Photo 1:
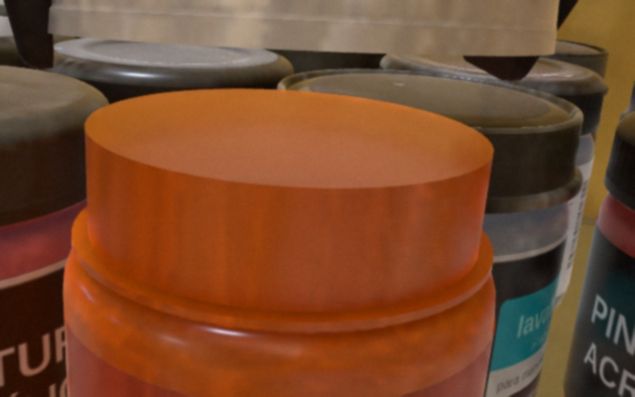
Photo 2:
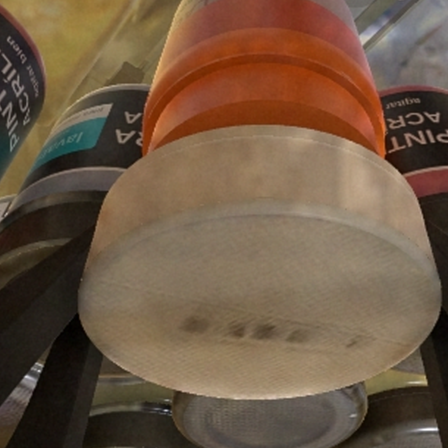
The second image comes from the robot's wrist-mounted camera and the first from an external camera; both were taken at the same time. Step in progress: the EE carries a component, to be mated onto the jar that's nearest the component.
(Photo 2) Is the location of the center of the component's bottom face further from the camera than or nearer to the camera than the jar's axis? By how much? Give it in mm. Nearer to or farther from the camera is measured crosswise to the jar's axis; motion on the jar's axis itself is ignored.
0.1 mm nearer
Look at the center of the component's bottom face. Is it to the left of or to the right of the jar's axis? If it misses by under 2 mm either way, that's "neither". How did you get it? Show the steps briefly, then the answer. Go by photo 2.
Leading end at [262, 243], jar at [264, 202]
Gap along the axis ≈ 11.7 mm
Pushed straight on, it lands at [262, 201]
Its miss has a component of 2.6 px to the left
Scale that way ≈ 4.53 px/mm
Offset = 2.6 / 4.53 = 0.6 mm
Answer: neither
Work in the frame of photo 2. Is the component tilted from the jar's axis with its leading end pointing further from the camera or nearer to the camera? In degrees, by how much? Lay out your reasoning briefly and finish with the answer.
If it were straight, the component would be seen about 49° from end-on
It's seen about 54° from end-on
Its tail end leans 54 - 49 = 5° further from the camera, so its leading end points nearer to the camera
Answer: 5° nearer
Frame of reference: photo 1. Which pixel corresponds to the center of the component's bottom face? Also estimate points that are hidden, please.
[301, 40]
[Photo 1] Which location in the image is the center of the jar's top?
[292, 126]
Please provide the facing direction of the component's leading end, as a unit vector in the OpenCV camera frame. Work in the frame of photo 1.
[-0.04, 0.97, 0.24]
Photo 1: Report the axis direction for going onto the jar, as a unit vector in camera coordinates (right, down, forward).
[-0.07, 0.95, 0.32]
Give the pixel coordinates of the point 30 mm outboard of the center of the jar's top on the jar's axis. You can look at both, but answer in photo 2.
[265, 326]
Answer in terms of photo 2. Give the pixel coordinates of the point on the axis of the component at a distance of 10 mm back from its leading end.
[262, 288]
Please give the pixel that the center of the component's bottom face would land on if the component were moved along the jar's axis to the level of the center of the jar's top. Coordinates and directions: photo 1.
[296, 126]
